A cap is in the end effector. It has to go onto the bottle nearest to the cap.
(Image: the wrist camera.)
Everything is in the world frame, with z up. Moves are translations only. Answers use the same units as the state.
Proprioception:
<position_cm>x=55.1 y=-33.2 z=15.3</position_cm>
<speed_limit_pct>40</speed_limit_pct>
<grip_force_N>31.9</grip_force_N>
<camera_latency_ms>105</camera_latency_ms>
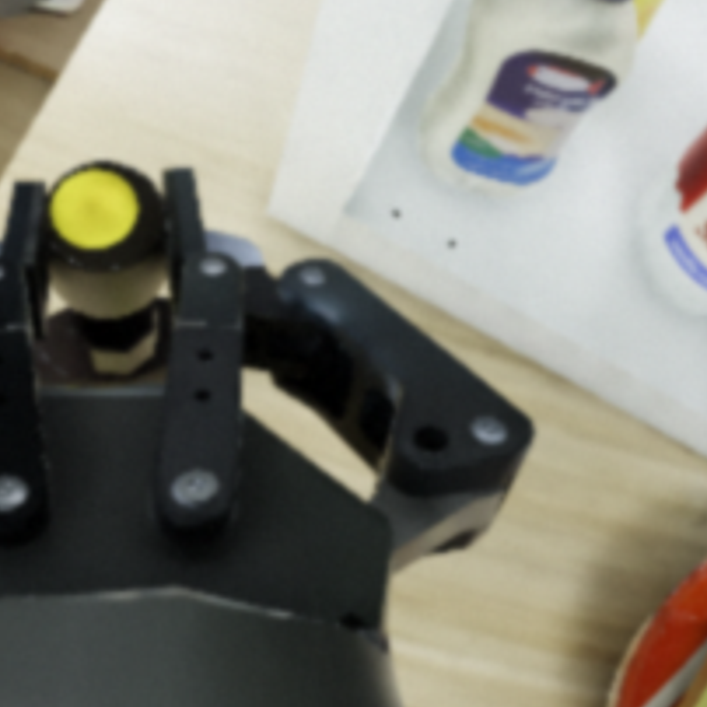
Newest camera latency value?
105 ms
